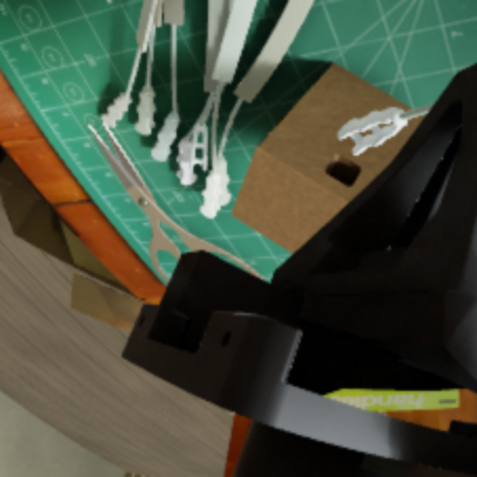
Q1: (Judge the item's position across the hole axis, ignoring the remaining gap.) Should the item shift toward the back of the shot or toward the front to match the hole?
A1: Toward the back

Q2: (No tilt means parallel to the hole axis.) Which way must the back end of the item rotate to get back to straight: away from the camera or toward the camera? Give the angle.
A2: Away from the camera, 23°

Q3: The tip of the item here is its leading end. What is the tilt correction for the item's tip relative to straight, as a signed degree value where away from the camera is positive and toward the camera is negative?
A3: -23°

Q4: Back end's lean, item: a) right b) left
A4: a

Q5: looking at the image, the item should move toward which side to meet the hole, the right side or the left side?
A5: the right side

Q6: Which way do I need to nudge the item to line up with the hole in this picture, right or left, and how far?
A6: Right, 3.5 mm
